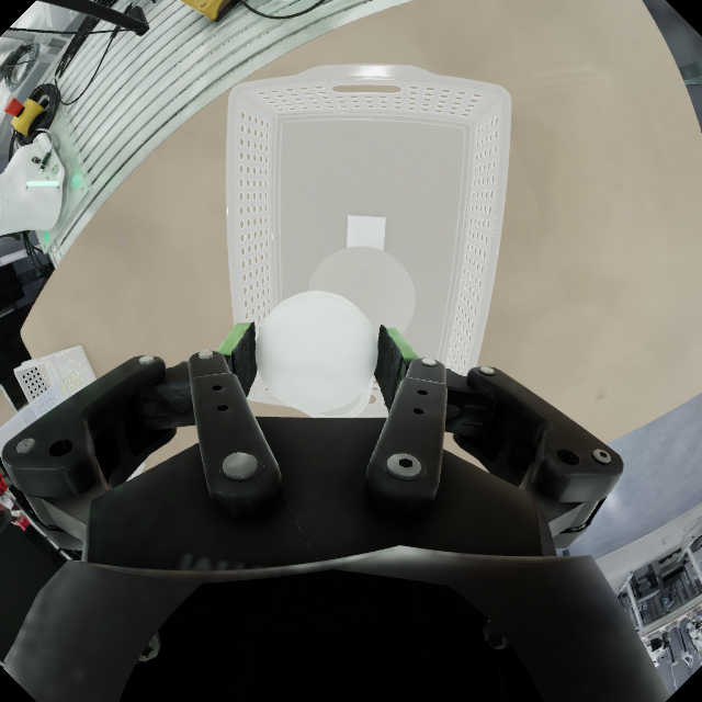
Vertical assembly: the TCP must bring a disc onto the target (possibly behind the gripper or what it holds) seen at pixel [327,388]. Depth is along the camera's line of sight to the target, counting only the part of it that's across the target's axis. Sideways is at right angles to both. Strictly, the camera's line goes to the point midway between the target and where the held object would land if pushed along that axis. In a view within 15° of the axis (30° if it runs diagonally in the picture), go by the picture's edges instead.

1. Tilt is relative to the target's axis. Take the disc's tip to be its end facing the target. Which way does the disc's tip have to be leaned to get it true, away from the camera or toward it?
Toward
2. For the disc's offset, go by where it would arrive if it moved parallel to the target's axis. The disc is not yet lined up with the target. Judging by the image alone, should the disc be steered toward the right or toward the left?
Toward the right
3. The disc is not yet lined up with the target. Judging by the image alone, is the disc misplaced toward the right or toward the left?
Toward the left
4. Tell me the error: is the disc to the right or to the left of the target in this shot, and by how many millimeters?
To the left, 13 millimeters
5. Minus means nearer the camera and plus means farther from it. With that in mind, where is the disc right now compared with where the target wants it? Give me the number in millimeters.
-25 mm
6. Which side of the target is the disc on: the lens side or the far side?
the lens side
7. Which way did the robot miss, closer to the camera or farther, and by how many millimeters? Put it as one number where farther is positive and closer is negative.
-25 mm
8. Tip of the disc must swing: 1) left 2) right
2
